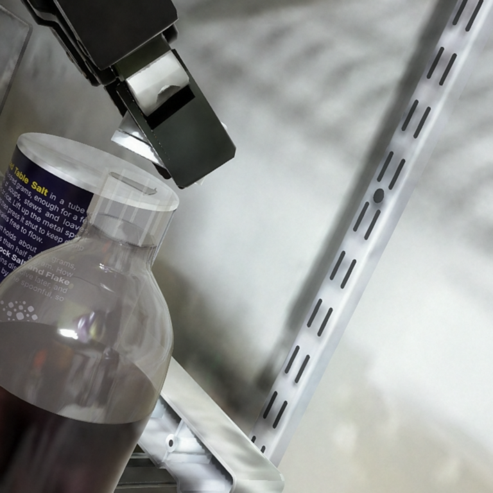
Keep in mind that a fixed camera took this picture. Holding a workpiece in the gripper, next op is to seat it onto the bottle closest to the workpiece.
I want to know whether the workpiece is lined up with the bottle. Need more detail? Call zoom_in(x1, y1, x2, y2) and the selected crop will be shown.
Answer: zoom_in(40, 80, 220, 260)
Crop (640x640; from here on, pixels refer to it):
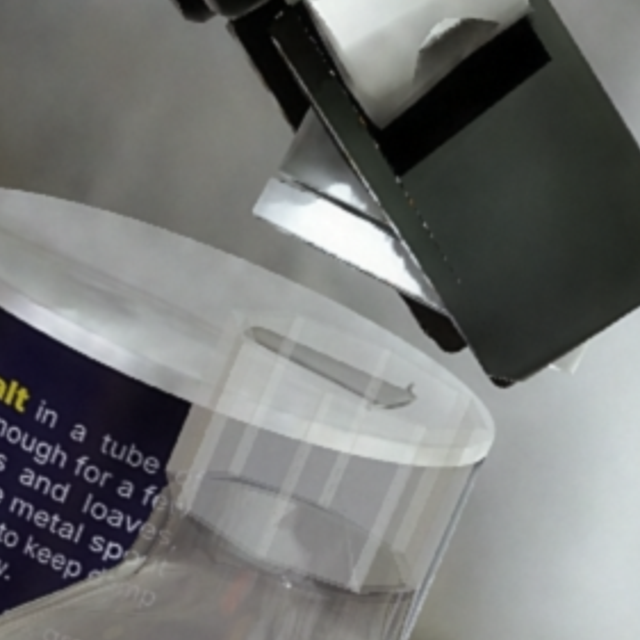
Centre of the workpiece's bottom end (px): (412, 296)
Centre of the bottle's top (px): (360, 368)
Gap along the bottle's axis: 12.3 mm
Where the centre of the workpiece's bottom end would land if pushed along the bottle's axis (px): (360, 420)
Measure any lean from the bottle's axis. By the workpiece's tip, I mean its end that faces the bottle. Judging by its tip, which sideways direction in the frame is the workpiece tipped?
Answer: Left
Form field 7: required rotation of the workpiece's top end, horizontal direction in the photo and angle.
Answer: Left, 4°
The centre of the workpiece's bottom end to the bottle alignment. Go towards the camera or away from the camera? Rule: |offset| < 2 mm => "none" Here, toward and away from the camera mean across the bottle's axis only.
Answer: Away
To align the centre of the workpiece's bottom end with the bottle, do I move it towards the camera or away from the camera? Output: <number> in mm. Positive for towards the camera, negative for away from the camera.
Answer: -17.3
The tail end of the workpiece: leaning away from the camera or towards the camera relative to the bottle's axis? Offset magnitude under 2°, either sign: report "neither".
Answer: Away
